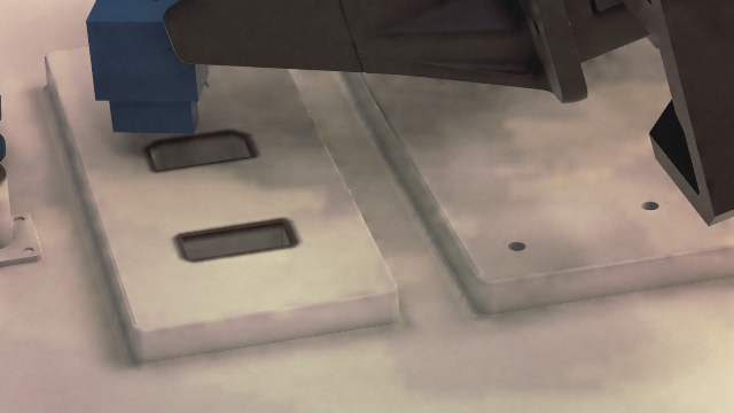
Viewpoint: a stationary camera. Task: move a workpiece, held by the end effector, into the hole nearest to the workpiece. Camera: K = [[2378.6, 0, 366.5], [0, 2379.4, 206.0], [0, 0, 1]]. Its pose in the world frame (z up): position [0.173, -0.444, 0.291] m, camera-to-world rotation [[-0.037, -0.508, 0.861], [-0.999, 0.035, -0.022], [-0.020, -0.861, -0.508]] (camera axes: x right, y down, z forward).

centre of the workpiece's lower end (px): (157, 123)
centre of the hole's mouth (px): (199, 149)
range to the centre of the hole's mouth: 48.9 cm
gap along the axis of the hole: 7.2 mm
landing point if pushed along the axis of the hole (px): (159, 155)
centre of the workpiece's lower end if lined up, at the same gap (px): (197, 118)

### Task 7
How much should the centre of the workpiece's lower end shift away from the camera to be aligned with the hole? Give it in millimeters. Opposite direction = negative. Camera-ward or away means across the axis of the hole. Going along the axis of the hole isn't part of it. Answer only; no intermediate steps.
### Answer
1.2

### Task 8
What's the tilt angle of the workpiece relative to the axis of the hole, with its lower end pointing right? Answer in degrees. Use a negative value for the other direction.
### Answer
2

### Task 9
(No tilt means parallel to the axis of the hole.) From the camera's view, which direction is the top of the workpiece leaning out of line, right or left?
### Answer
Left

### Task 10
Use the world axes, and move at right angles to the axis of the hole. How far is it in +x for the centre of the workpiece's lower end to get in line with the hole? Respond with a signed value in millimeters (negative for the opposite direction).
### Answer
1.8

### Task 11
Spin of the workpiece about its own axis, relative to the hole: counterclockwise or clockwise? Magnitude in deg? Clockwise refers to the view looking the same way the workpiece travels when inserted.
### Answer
clockwise, 21 degrees

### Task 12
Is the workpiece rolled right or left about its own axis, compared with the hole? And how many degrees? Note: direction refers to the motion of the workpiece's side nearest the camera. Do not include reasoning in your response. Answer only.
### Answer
left, 21 degrees

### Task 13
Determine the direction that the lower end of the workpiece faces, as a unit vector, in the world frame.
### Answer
[0.00, -0.03, -1.00]

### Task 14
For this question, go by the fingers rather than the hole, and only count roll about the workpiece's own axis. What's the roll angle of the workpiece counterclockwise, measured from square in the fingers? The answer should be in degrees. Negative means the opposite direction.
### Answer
-22

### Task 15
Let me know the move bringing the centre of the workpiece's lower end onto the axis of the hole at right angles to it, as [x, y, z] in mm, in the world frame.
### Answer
[1.8, -8.1, 0.0]

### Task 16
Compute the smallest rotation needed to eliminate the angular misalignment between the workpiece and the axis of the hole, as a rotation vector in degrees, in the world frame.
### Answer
[2, 0, 0]
